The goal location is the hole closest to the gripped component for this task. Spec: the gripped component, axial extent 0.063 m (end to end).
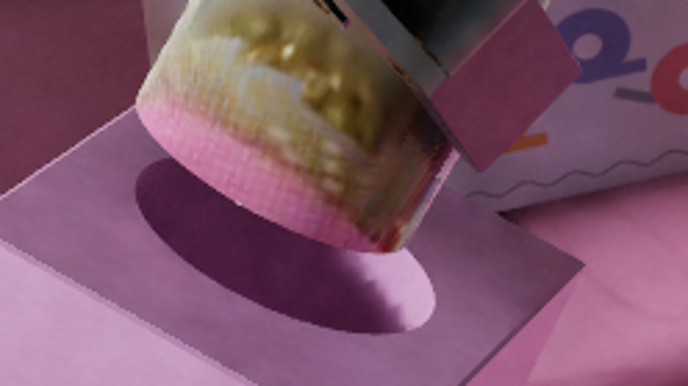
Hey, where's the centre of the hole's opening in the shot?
(285, 243)
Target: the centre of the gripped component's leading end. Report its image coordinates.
(270, 173)
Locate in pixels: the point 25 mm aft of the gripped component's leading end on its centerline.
(343, 44)
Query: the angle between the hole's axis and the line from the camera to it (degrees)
68°
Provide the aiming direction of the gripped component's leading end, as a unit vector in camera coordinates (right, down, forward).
[-0.47, 0.83, 0.31]
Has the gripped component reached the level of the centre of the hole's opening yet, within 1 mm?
No
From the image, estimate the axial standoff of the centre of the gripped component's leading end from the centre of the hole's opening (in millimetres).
7.5 mm
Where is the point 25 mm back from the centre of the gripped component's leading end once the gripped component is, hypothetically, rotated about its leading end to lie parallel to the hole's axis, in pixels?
(332, 43)
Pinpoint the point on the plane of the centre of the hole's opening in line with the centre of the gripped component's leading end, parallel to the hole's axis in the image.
(252, 211)
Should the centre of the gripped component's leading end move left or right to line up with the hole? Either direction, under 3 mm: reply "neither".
Right
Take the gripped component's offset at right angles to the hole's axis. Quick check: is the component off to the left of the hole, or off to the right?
It's off to the left.
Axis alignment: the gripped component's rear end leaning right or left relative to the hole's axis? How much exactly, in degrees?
Right, 4°
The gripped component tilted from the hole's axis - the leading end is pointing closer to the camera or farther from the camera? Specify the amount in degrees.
Closer, 5°
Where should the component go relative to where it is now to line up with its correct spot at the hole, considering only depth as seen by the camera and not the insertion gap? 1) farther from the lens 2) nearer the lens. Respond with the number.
2
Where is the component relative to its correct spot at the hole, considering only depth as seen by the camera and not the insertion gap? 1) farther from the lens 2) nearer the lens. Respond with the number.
1
